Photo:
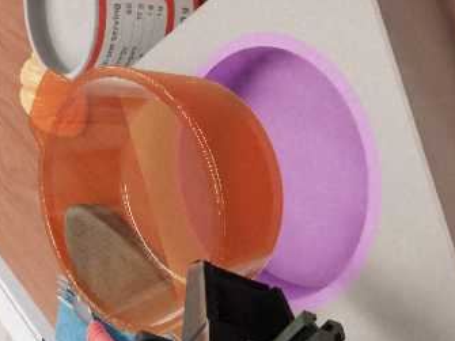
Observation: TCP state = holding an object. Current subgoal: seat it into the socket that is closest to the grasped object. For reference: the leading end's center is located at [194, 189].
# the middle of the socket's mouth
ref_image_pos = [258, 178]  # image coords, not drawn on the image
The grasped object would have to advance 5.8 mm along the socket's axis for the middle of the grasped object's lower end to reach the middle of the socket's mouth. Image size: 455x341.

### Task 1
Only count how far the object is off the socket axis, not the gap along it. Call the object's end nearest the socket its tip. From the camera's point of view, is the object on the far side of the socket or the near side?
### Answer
The far side
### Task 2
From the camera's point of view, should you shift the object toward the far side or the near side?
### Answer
The near side
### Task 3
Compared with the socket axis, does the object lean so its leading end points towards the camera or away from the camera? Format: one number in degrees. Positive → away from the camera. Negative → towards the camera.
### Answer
8.2
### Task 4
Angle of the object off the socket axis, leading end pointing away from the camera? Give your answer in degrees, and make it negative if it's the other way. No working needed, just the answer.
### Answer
8.2
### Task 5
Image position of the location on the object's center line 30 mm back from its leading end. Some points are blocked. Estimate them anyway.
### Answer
[133, 202]
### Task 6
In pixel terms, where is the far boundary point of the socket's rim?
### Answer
[182, 192]
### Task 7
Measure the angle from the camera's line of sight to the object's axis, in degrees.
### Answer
43.0°
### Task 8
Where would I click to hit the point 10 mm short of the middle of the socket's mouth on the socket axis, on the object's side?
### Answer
[237, 182]
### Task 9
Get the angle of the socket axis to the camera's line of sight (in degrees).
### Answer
44.2°
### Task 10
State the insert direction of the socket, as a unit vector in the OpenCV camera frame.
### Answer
[0.72, -0.18, 0.67]
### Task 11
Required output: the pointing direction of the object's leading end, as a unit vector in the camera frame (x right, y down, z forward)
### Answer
[0.62, -0.18, 0.77]
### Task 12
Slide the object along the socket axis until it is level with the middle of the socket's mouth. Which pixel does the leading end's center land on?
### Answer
[205, 187]
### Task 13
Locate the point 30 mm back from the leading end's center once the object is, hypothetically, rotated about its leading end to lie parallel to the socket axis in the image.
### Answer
[126, 202]
